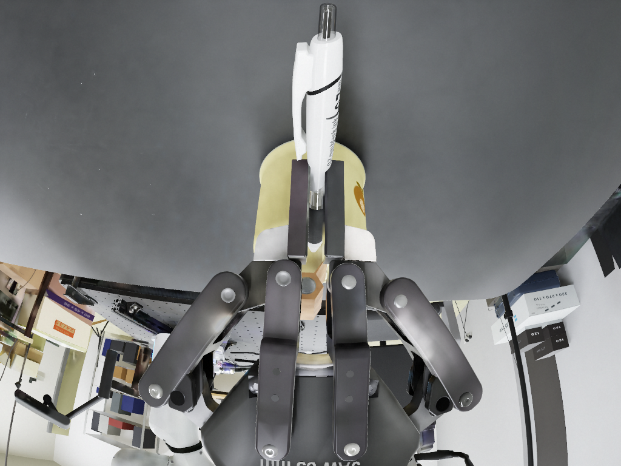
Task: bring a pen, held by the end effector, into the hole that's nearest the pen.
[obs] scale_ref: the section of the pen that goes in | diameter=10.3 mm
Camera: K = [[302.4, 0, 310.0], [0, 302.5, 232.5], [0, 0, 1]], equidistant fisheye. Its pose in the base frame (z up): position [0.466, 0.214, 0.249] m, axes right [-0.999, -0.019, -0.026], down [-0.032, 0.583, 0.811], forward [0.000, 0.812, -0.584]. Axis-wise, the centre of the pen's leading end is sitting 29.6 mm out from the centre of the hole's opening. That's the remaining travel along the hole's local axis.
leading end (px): (313, 249)
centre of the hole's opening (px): (306, 285)
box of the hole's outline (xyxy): [298, 278, 314, 293]
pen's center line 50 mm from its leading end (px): (316, 204)
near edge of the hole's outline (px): (306, 293)
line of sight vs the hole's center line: 25.7 degrees
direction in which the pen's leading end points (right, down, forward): [-0.02, 0.46, 0.89]
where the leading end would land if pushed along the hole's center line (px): (312, 272)

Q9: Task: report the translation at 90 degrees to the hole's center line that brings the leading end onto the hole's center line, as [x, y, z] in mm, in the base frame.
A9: [3.7, 0.0, 9.8]

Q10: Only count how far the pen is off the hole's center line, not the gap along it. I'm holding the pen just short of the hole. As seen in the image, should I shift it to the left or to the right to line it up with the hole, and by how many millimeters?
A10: To the left, 3.7 mm

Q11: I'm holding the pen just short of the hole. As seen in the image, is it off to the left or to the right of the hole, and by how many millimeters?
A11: To the right, 3.7 mm

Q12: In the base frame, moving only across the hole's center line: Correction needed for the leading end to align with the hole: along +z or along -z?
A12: +z

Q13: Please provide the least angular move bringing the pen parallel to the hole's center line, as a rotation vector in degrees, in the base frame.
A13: [9, 0, 0]

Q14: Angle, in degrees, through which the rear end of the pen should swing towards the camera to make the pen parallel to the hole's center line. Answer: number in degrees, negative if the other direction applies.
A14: -8.6

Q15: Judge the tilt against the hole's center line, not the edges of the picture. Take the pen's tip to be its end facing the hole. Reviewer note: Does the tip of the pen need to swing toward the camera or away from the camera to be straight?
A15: The tip needs to swing 8.6° toward the camera.

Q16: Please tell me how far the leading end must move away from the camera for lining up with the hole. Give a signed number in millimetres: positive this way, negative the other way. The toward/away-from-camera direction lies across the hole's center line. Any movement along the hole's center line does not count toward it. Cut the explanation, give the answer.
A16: -9.8
